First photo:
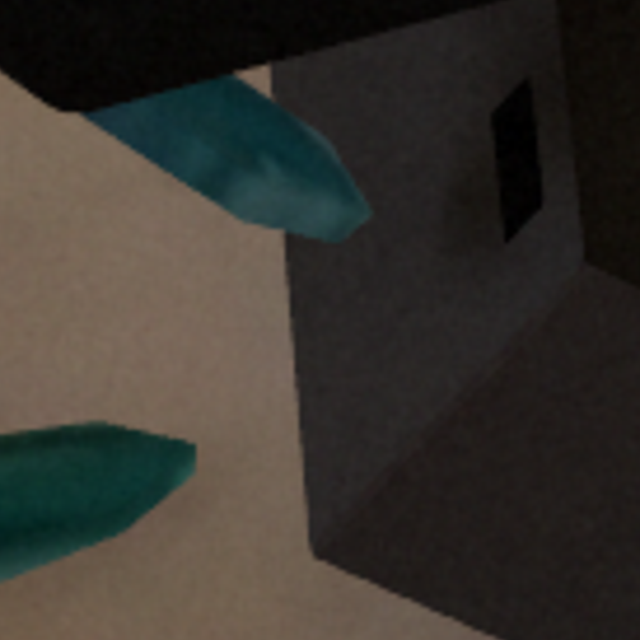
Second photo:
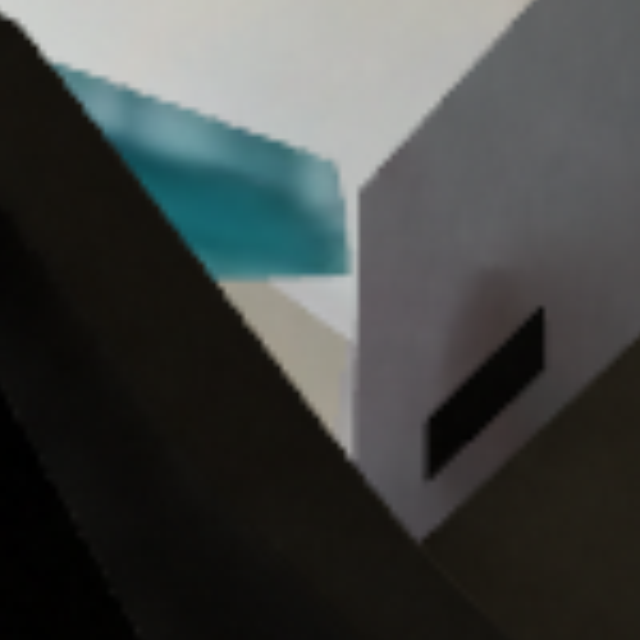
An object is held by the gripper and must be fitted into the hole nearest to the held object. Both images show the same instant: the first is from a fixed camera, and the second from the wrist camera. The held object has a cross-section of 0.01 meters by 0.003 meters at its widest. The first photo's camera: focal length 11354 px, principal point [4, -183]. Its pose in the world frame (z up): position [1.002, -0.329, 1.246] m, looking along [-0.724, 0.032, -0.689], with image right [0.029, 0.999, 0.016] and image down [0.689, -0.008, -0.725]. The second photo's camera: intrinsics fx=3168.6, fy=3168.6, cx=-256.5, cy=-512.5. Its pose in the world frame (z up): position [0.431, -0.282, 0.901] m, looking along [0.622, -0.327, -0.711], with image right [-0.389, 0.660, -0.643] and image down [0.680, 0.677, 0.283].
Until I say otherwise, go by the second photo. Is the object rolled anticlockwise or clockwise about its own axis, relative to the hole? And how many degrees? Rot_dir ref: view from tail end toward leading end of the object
4.8 degrees anticlockwise
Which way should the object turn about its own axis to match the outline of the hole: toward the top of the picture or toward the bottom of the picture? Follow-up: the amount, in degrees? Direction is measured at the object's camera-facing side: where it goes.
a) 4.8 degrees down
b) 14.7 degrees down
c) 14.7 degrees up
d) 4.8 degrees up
a
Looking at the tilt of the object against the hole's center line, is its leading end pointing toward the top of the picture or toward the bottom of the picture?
Up
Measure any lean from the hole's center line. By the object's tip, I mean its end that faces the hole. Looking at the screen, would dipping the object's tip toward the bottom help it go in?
Yes
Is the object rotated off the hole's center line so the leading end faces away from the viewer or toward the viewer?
Away
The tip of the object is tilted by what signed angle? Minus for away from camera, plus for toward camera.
-6.6°
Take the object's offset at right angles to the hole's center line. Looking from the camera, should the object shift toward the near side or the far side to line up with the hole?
Near side
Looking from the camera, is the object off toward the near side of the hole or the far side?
Far side
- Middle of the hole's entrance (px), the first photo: [517, 158]
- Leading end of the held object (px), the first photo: [354, 219]
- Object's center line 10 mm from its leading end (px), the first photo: [229, 137]
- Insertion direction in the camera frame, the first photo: [0.83, 0.39, 0.40]
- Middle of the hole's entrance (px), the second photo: [484, 394]
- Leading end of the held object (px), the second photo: [353, 244]
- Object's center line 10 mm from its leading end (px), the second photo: [179, 191]
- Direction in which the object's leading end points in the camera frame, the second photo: [0.92, 0.32, 0.24]
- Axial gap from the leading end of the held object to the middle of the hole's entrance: 6.3 mm
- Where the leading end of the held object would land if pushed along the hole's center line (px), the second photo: [462, 292]
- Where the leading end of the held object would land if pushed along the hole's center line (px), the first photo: [443, 260]
